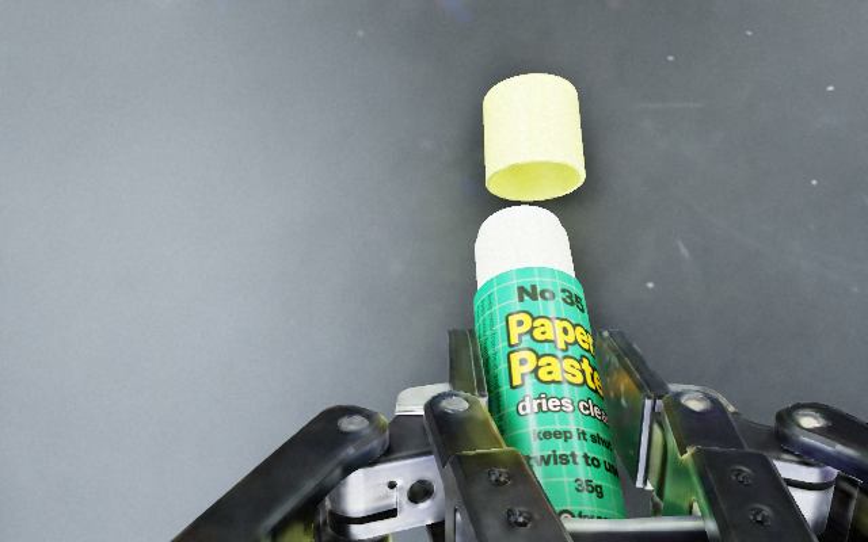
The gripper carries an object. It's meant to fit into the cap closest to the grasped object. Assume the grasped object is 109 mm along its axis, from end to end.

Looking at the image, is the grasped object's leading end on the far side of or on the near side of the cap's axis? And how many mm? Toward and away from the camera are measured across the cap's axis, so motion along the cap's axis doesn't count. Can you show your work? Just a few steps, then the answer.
Leading end at (519, 233), cap at (535, 181)
Gap along the axis ≈ 18.2 mm
Pushed straight in, it lands at (516, 177)
Its miss has a component of 6.0 px to the near side
Scale that way ≈ 1.36 px/mm
Offset = 6.0 / 1.36 = 4.4 mm
Final answer: near side, 4.4 mm
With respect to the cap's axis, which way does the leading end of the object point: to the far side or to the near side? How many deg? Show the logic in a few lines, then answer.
If it were straight, the object would be seen about 70° from end-on
It's seen about 49° from end-on
Its rear end leans 70 - 49 = 21° to the near side, so its leading end points to the far side
Final answer: far side, 21°
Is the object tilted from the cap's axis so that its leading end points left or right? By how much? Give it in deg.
left, 3°
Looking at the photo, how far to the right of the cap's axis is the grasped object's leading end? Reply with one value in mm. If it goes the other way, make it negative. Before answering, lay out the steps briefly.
Leading end at (519, 233), cap at (535, 181)
Gap along the axis ≈ 18.2 mm
Pushed straight in, it lands at (516, 177)
Its miss has a component of 18.4 px left
Scale that way ≈ 3.29 px/mm
Offset = 18.4 / 3.29 = 5.6 mm
Final answer: -5.6
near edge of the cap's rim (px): (534, 161)
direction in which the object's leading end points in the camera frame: [-0.01, -0.78, 0.62]
